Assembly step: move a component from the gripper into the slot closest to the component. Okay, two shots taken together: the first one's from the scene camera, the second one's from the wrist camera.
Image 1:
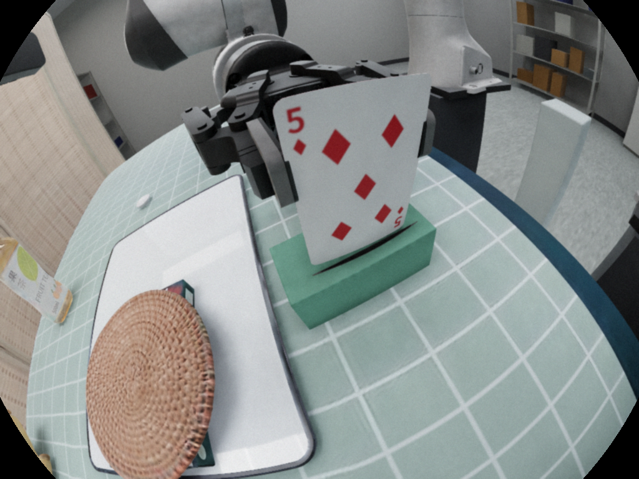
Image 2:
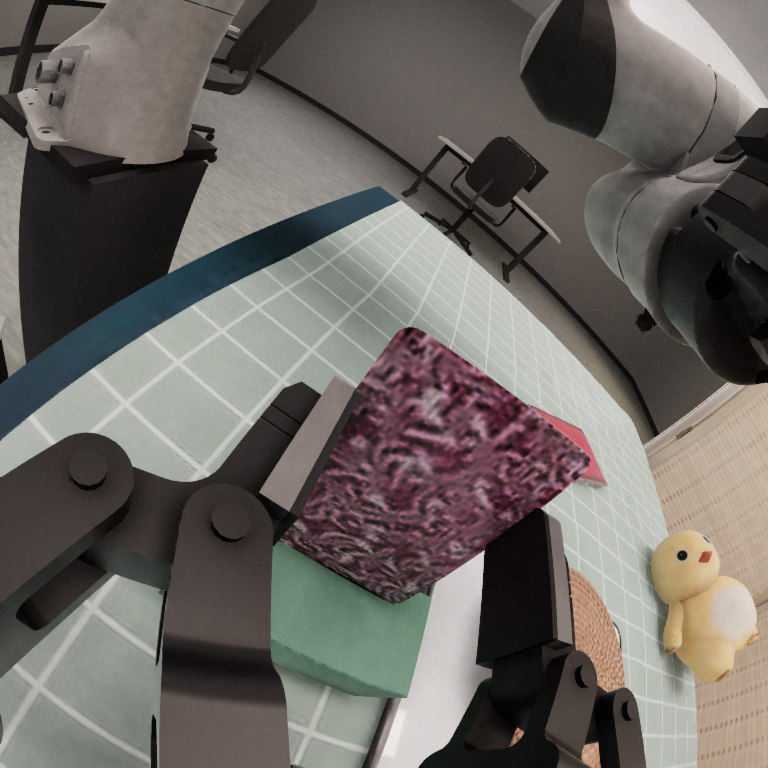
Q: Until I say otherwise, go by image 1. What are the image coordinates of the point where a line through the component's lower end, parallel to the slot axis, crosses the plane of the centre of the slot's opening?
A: [361, 248]
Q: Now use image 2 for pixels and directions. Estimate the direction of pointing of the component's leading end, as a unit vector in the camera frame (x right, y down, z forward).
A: [-0.54, 0.70, 0.47]
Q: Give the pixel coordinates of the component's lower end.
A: [329, 569]
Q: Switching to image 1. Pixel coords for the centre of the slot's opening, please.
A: [369, 248]
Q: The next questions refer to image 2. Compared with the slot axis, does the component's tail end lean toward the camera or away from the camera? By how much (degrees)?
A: 4° away
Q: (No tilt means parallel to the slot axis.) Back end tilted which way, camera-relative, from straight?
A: Away from the camera.
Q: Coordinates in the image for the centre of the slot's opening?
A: [320, 559]
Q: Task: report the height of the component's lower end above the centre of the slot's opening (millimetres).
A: 2.2
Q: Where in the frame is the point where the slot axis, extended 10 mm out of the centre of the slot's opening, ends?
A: [334, 552]
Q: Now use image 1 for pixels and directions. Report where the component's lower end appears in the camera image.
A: [361, 246]
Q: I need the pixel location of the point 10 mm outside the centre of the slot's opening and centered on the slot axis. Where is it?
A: [368, 236]
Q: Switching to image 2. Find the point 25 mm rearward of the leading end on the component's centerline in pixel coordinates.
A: [367, 537]
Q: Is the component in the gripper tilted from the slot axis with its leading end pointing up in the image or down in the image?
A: Down
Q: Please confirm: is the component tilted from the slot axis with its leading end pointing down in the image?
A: Yes
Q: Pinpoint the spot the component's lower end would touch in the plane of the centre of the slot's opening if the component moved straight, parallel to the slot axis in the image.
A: [326, 570]
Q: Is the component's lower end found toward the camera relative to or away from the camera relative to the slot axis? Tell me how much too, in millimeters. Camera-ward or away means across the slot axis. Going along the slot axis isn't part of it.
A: 0.1 mm away
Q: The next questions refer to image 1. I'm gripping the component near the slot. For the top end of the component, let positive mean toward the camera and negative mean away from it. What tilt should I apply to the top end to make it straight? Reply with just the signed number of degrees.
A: -6
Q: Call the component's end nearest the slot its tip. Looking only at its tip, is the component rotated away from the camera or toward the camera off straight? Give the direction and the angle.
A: Away from the camera, 6°
